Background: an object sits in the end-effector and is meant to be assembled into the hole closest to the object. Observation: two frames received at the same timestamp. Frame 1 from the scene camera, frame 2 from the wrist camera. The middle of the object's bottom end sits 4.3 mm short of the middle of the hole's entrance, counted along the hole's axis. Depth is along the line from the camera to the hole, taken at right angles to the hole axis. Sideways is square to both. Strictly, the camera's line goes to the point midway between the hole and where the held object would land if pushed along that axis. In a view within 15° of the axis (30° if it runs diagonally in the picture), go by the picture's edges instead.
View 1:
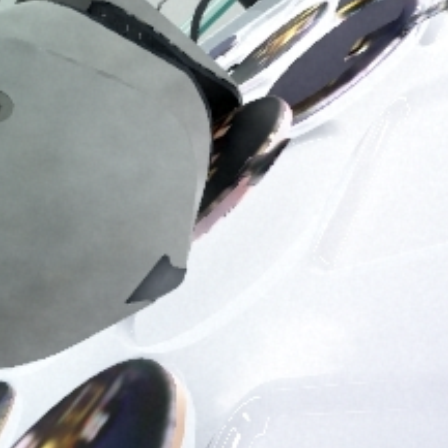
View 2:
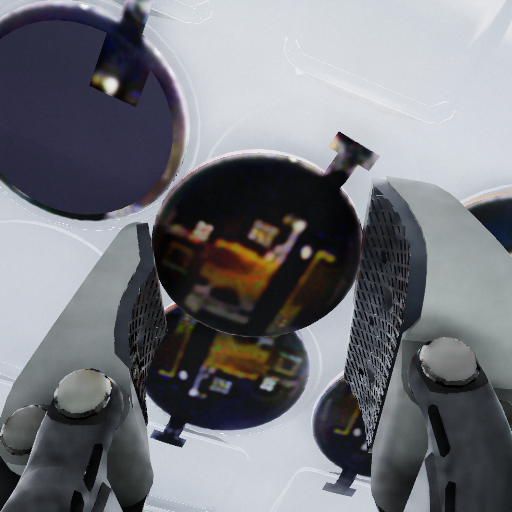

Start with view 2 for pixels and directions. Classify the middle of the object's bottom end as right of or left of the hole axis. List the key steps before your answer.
Leading end at x=257, y=247, hole at x=310, y=204
Gap along the axis ≈ 4.3 mm
Pushed straight in, it lands at x=257, y=237
Its miss has a component of 53.6 px left
Scale that way ≈ 4.51 px/mm
Offset = 53.6 / 4.51 = 11.9 mm
So: Left

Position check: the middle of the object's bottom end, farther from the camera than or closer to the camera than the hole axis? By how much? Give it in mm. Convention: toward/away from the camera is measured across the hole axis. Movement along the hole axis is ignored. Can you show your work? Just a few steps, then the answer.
View 2: leading end at x=257, y=247, hole at x=310, y=204
View 1: leading end at x=197, y=189, hole at x=233, y=218
Let g be the gap along the axis, d the offset away from view 2's camera, and s the offset to the right in view 2
s ≈ -11.9 mm
In view 2 it looks 7.8 mm out along the axis: 0.45 g + 0.89 d + 0.09 s = 7.8
In view 1 it looks 8.6 mm out along the axis: 0.95 g + 0.15 d - 0.28 s = 8.6
Solving: g = 4.3 mm, d = 7.8 mm
So: 7.8 mm farther

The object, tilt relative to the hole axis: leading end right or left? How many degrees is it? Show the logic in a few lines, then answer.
Leading end at x=257, y=247
10 mm back along its center line: x=257, y=271
If it were straight, that would be at x=256, y=272
The difference has a component of 1.0 px right
At about 4.87 px/mm, that's 1.0 / 4.87 = 0.2 mm
Its back end leans asin(0.2 / 10) = 1° that way, so its leading end points left
So: 1° left

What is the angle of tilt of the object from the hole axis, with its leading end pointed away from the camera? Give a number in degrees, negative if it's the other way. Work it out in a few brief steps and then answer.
If it were straight, the object would be seen about 31° from end-on
It's seen about 30° from end-on
Its back end leans 31 - 30 = 1° closer to the camera, so its leading end points farther from the camera
So: 1

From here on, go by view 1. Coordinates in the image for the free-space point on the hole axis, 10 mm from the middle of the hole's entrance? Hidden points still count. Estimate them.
x=193, y=175

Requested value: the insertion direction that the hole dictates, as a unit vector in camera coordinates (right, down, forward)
[0.63, 0.74, 0.23]

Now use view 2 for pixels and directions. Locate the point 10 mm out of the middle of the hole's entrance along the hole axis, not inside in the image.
x=312, y=226

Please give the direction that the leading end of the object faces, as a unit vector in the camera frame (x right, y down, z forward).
[0.00, -0.51, 0.86]

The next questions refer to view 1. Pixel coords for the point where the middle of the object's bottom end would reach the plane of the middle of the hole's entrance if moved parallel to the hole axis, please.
x=212, y=205

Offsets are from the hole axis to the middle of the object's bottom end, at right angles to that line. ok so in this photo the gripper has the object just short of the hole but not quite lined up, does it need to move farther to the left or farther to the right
farther to the right

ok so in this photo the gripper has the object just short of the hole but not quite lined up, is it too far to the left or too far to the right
too far to the left
